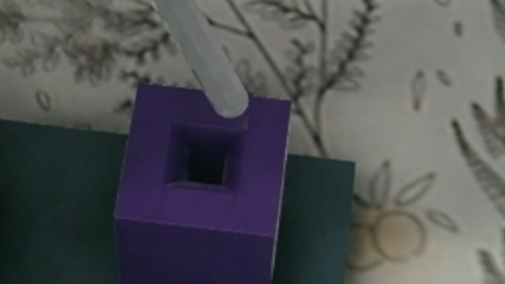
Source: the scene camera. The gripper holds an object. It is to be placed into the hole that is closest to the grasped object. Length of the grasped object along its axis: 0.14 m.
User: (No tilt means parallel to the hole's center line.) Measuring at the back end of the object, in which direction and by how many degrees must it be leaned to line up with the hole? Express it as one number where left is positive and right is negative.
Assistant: -18°
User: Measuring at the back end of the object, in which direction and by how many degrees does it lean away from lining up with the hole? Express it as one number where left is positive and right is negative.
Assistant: +18°
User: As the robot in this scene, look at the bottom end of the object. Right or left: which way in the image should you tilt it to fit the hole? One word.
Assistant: left
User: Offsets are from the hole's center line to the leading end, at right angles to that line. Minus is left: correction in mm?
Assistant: -4.4 mm
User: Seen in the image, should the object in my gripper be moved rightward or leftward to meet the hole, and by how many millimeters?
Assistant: Leftward, 4.4 mm
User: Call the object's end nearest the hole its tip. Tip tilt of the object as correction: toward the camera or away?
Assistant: As correction, the tip should be tilted 2° toward the camera.
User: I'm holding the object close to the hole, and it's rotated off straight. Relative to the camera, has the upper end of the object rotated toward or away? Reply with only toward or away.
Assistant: toward
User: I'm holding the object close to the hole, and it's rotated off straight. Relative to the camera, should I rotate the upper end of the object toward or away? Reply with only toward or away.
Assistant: away
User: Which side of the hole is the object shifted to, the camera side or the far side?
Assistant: The camera side, 6.0 mm.
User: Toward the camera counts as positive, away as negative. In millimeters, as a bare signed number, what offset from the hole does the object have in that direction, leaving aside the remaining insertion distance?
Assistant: 6.0
